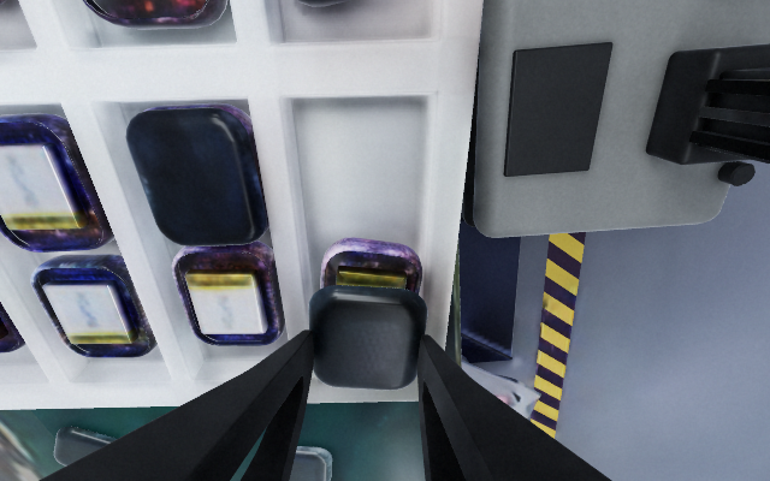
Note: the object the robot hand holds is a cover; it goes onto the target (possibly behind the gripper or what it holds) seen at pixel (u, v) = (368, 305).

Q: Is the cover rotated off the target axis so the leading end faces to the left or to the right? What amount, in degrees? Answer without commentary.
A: 0°
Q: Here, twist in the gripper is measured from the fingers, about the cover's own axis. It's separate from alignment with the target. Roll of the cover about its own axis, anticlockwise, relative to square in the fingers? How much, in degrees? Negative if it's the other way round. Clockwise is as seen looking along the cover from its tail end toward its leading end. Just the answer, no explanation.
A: -1
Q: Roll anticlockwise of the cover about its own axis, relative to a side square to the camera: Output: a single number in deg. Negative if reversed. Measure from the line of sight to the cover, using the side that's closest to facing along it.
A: +1
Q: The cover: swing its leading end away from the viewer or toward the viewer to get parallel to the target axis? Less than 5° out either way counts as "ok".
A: ok
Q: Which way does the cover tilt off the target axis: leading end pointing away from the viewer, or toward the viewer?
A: Toward
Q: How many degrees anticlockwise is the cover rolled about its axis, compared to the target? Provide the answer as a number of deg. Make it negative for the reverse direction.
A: +3
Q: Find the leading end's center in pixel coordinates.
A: (366,340)
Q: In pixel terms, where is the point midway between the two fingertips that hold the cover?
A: (366,347)
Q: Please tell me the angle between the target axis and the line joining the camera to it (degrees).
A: 37
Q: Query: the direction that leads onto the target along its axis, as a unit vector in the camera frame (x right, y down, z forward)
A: [0.00, -0.44, 0.90]
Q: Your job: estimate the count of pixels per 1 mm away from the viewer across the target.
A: 2.1
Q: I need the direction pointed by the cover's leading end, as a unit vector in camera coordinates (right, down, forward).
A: [0.01, -0.50, 0.87]
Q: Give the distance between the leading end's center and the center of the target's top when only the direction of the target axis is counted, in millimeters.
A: 19.4
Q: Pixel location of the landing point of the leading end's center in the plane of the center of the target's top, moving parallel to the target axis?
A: (369,305)
